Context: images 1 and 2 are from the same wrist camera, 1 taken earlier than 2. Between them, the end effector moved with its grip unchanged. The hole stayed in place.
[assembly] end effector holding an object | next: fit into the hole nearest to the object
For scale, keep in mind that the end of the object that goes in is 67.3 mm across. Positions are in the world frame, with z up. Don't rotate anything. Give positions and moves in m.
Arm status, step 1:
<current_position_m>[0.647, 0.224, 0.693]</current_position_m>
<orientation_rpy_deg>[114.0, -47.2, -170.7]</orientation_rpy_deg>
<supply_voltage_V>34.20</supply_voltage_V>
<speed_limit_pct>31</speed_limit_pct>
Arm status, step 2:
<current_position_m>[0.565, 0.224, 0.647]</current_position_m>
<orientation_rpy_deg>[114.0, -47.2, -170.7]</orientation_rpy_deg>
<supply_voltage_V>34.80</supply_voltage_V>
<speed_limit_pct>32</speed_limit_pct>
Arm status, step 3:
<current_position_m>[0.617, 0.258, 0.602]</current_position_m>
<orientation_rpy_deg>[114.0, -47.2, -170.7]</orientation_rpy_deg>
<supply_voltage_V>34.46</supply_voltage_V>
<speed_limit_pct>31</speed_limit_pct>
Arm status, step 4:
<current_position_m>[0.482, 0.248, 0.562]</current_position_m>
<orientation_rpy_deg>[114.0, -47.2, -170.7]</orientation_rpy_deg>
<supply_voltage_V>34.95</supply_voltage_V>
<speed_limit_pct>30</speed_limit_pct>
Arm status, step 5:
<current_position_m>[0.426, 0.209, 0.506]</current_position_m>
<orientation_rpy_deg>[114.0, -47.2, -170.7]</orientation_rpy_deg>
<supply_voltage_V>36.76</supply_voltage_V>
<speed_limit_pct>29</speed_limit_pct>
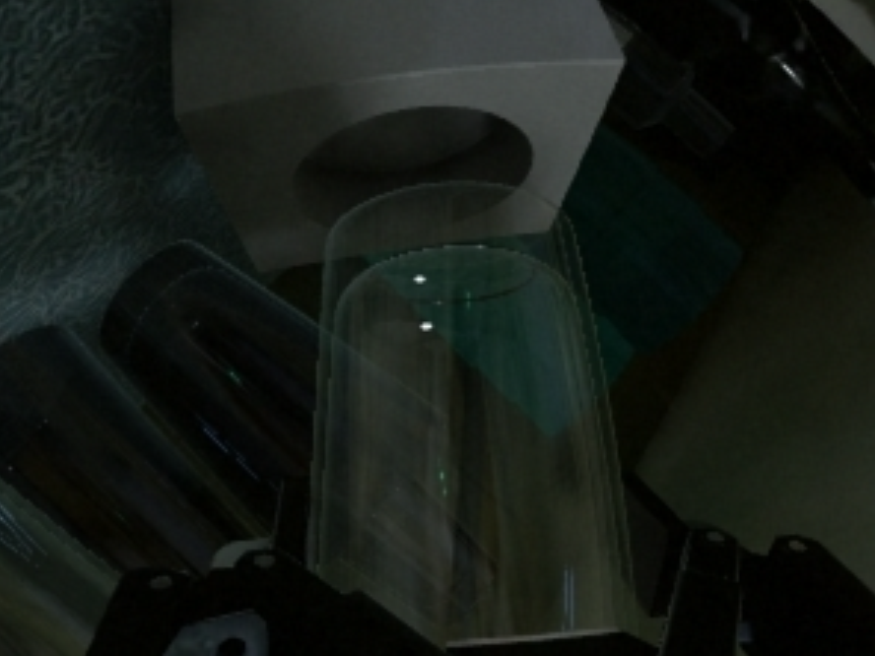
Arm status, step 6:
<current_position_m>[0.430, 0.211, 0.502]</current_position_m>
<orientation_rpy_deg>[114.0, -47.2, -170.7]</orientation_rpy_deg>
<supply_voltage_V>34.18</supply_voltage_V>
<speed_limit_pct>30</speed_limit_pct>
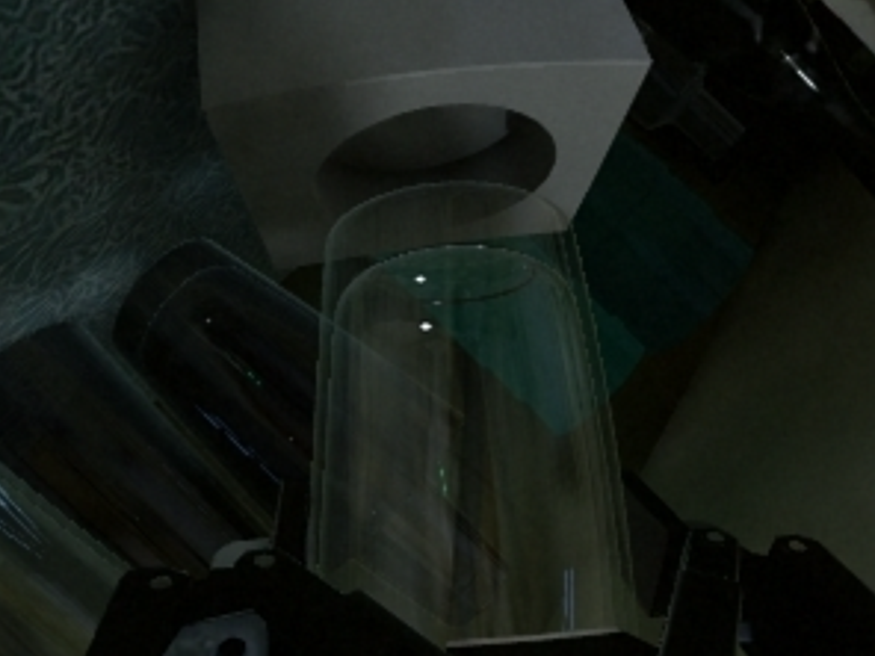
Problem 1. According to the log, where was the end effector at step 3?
[0.617, 0.258, 0.602]
